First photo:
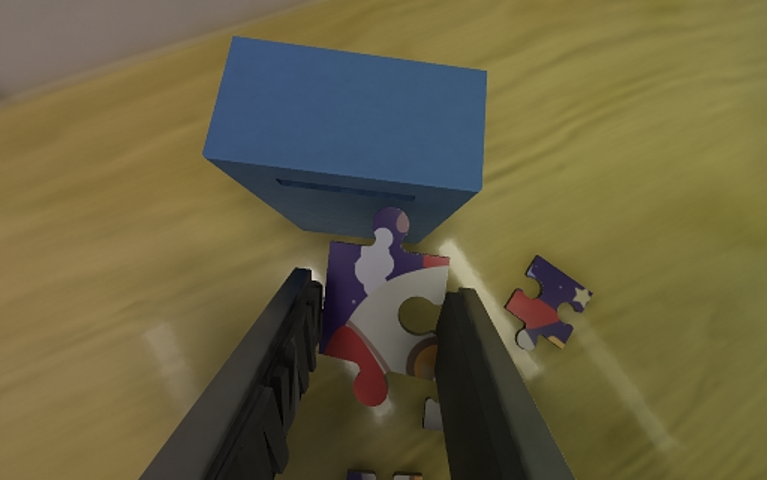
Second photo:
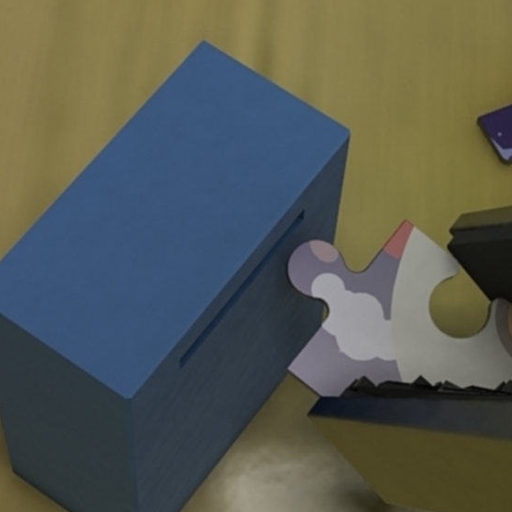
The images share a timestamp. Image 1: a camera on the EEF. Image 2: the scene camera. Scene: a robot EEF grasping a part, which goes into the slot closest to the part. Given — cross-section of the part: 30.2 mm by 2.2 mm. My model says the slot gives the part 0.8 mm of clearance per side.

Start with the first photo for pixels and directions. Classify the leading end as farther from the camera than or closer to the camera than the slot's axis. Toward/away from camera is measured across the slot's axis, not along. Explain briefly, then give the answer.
The first photo: leading end at [393, 206], slot at [346, 190]
The second photo: leading end at [292, 251], slot at [243, 287]
Let g be the gap along the axis, d the offset away from the first photo's camera, and s the offset to the right in the first photo
s ≈ 11.5 mm
In the first photo it looks 1.9 mm out along the axis: 0.94 g + 0.34 d - 0.04 s = 1.9
In the second photo it looks -8.8 mm across the axis (down is positive): 0.45 d - 0.89 s = -8.8
Solving: g = 1.4 mm, d = 3.2 mm
Final answer: Farther
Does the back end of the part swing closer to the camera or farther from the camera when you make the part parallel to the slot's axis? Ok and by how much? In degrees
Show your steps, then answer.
If it were straight, the part would be seen about 72° from end-on
It's seen about 86° from end-on
Its back end leans 86 - 72 = 14° farther from the camera, so its leading end points closer to the camera
Final answer: 14° closer
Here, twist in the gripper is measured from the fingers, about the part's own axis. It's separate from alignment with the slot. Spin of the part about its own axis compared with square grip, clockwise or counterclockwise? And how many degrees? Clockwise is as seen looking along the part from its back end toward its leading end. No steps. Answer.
12° counterclockwise
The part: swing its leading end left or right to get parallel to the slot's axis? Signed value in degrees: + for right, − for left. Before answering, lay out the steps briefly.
Leading end at [393, 206]
50 mm back along its center line: [369, 398]
If it were straight, that would be at [368, 432]
The difference has a component of 1.8 px right
At about 4.22 px/mm, that's 1.8 / 4.22 = 0.4 mm
Its back end leans asin(0.4 / 50) = 0° that way
Final answer: 0
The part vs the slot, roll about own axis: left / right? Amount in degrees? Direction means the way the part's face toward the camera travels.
13° left
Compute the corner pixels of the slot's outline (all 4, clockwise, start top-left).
[274, 178], [416, 196], [413, 201], [281, 185]
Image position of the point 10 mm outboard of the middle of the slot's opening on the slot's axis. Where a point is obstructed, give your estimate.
[340, 232]
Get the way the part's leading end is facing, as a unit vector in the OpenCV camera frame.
[0.12, -0.99, -0.07]
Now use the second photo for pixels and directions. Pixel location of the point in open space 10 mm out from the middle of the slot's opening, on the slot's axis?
[298, 323]
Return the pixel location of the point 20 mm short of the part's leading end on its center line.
[393, 332]
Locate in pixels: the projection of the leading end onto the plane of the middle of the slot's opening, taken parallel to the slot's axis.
[285, 246]
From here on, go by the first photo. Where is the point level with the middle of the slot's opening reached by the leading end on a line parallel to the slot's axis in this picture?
[393, 201]
